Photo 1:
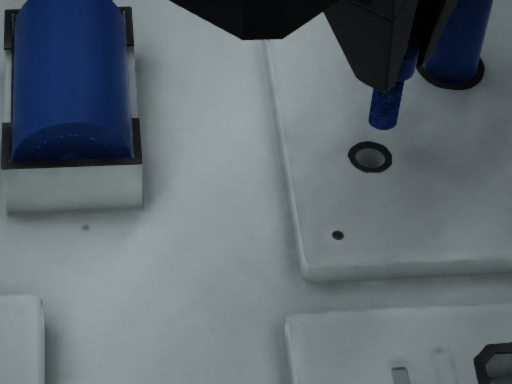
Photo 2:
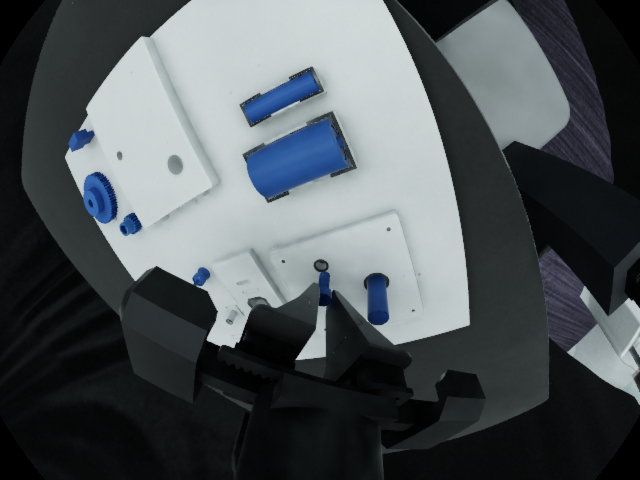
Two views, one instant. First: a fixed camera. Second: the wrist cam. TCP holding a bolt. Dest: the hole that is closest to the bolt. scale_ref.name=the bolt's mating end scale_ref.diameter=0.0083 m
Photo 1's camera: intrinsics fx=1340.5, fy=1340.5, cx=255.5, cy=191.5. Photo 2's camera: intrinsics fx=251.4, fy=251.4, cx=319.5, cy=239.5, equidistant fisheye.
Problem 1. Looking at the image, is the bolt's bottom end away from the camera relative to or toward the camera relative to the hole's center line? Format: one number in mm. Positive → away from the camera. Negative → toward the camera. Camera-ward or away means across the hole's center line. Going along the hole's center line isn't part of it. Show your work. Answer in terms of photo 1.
Photo 1: leading end at [382, 121], hole at [370, 156]
Photo 2: leading end at [324, 275], hole at [321, 265]
Let g be the gap along the axis, d the offset away from photo 1's camera, and s the offset to the right in photo 1
s ≈ 1.5 mm
In photo 1 it looks 10.7 mm out along the axis: 0.69 g + 0.73 d = 10.7
In photo 2 it looks 4.5 mm across the axis (right is positive): 0.95 d + 0.3 s = 4.5
Solving: g = 11.0 mm, d = 4.3 mm
Answer: 4.3
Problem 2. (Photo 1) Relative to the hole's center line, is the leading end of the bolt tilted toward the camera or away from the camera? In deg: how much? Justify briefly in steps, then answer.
Leading end at [382, 121]
10 mm back along its center line: [387, 95]
If it were straight, that would be at [387, 97]
The difference has a component of 1.7 px away from the camera
At about 2.44 px/mm, that's 1.7 / 2.44 = 0.7 mm
Its rear end leans asin(0.7 / 10) = 4° that way, so its leading end points toward the camera
Answer: toward, 4°
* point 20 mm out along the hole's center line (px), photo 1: [379, 109]
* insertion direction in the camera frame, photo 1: [-0.06, 0.66, 0.75]
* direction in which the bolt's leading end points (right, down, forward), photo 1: [-0.07, 0.71, 0.70]
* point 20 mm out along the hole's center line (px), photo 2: [317, 281]
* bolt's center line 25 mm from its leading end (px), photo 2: [322, 296]
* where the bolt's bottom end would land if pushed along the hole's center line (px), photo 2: [326, 267]
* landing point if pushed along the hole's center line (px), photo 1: [377, 147]
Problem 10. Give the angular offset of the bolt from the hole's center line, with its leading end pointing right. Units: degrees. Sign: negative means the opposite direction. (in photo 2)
-4
